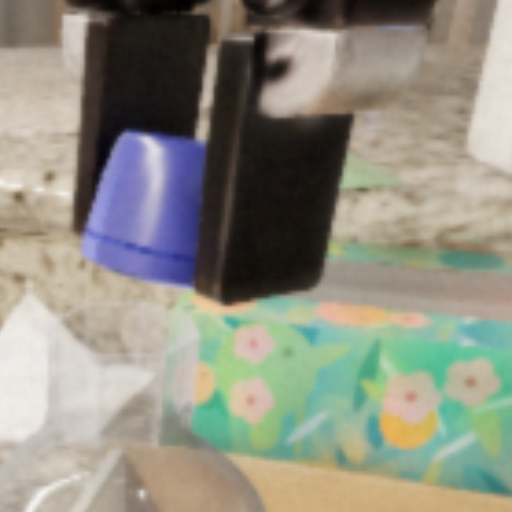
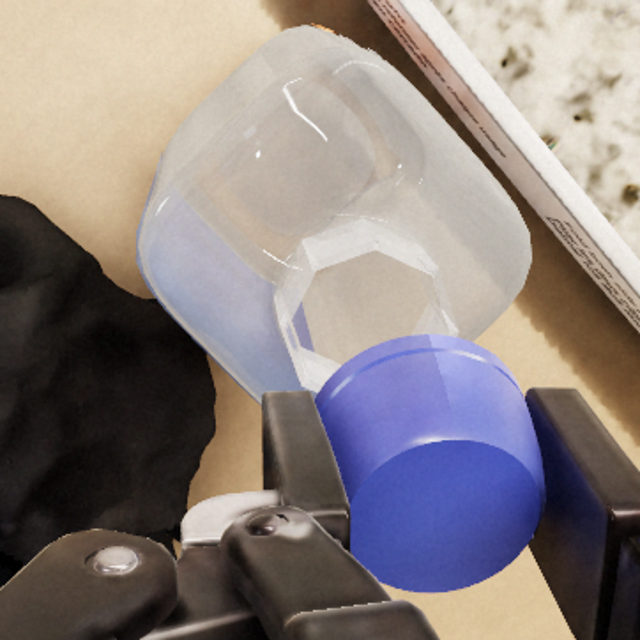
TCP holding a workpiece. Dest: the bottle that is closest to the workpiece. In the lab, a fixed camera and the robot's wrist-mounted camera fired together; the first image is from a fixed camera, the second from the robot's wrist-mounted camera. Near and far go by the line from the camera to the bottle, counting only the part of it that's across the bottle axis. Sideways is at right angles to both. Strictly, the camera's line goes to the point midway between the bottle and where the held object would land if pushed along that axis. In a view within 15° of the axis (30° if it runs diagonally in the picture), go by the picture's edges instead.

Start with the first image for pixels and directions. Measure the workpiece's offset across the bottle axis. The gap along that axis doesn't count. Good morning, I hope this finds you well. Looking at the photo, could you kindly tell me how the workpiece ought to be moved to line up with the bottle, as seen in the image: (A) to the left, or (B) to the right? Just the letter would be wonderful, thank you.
A

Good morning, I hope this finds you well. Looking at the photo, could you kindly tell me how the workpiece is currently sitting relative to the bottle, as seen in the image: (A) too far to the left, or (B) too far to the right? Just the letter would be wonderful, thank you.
B

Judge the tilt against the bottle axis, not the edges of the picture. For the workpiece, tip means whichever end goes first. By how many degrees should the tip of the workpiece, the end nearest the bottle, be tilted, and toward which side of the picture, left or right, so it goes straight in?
10.0° to the right

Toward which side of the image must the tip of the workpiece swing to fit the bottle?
Right

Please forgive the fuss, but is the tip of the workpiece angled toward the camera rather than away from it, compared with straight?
Yes

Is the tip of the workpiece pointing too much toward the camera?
Yes

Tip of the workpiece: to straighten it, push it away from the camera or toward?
Away

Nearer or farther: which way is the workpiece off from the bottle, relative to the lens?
Farther

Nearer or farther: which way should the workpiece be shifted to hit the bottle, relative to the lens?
Nearer

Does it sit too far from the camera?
Yes.
